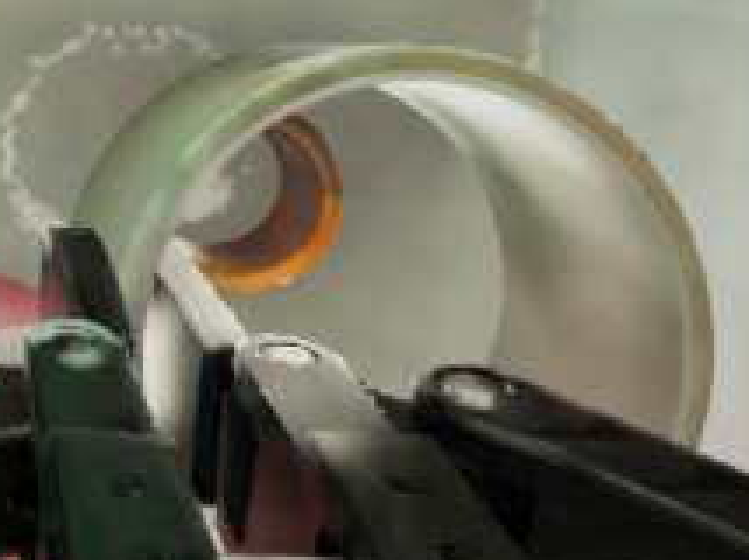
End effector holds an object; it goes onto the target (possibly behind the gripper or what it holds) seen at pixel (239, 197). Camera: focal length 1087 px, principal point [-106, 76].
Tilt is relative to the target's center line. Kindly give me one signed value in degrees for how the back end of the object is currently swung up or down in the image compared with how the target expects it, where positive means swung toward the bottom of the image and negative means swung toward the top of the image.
-3°
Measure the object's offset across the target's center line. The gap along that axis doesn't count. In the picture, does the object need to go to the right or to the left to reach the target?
It needs to go to the right.
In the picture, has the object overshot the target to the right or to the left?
It has overshot to the left.
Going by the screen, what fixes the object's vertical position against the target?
Bring it higher
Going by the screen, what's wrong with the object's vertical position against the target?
It's low
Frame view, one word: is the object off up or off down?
down
